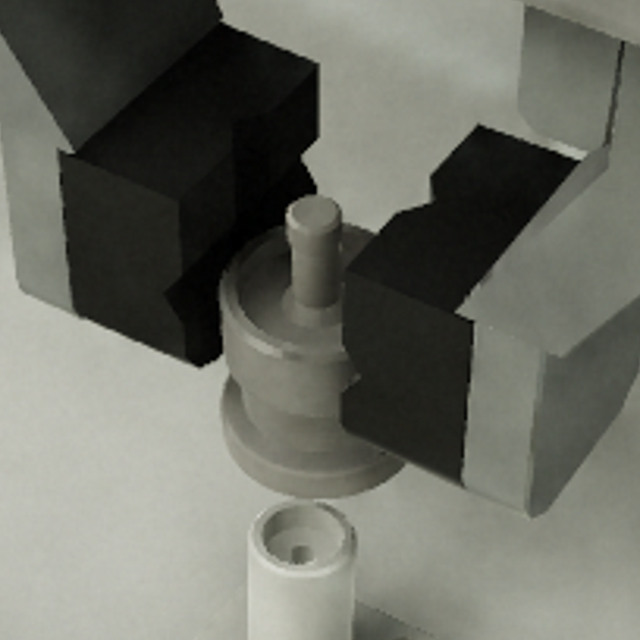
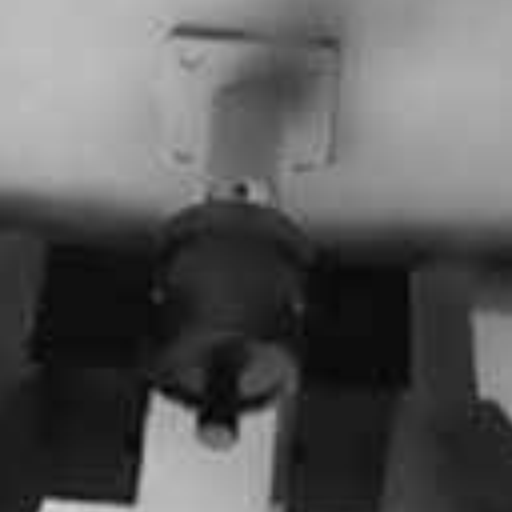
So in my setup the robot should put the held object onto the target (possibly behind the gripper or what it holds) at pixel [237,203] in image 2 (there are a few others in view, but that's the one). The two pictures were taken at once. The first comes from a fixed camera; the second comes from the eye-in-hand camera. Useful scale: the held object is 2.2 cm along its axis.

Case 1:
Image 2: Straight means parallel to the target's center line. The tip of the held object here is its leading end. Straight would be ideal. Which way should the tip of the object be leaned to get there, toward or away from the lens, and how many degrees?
Away from the lens, 7.1°
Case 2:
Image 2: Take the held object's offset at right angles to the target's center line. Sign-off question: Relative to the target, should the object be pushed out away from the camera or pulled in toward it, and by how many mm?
Out away from the camera, 2.3 mm
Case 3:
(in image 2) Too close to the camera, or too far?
Too close.
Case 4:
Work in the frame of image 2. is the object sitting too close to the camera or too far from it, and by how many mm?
too close to the camera, 2.3 mm
